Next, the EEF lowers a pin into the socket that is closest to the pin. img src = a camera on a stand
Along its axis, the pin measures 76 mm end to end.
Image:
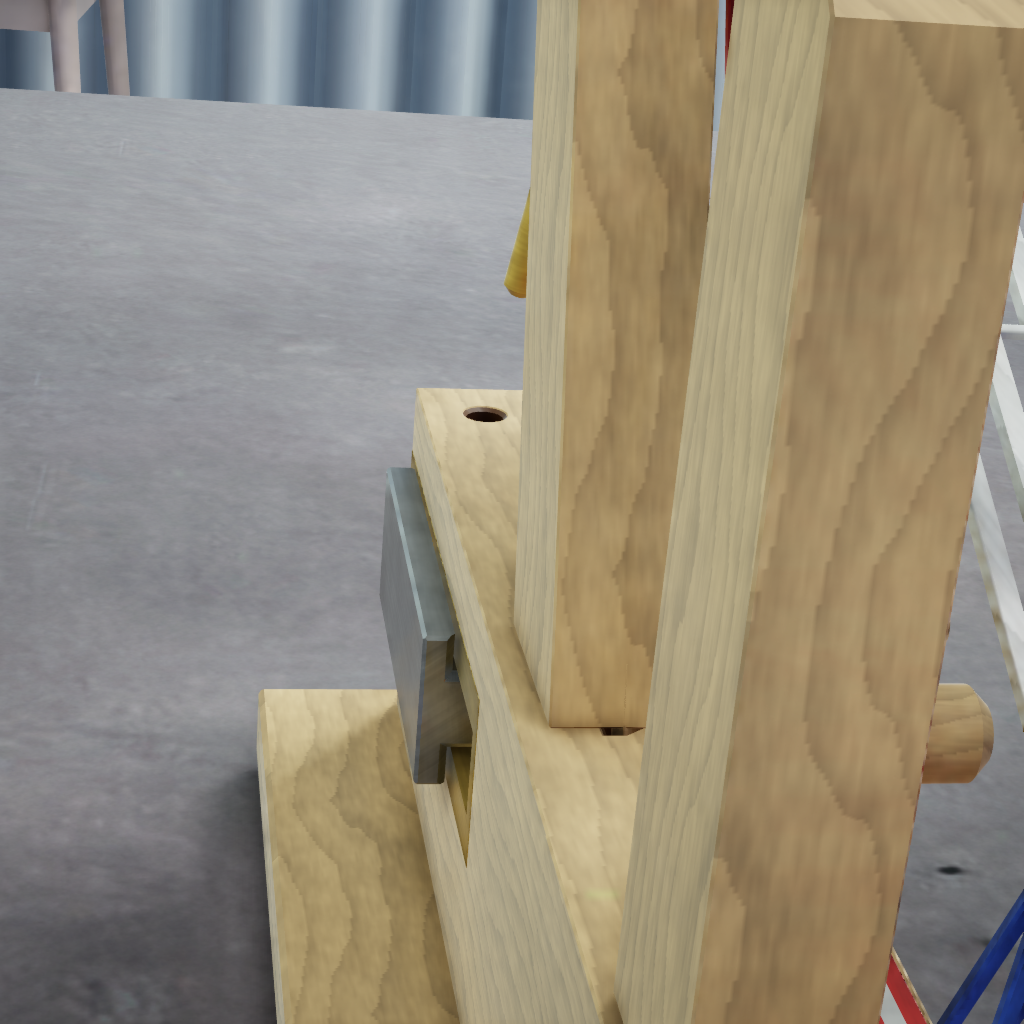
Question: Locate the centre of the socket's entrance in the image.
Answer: (484, 414)
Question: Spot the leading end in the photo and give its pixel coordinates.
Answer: (518, 294)
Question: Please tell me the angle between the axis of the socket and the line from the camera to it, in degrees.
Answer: 70°
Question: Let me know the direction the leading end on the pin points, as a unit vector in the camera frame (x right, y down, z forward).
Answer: [-0.25, 0.85, 0.45]
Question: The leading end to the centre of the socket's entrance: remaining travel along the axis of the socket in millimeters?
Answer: 21.7 mm
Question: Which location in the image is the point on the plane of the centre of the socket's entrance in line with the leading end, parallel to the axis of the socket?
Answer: (508, 411)
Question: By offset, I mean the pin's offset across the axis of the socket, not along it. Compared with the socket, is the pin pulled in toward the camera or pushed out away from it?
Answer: Pushed out
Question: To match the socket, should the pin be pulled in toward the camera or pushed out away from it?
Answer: Pulled in
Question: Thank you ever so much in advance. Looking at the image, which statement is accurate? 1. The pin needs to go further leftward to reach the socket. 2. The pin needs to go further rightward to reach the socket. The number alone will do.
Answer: 1
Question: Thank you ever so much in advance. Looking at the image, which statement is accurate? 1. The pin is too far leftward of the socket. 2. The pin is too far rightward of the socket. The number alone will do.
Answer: 2
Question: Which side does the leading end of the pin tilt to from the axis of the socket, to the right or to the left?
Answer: left
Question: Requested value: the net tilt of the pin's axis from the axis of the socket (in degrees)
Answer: 12°
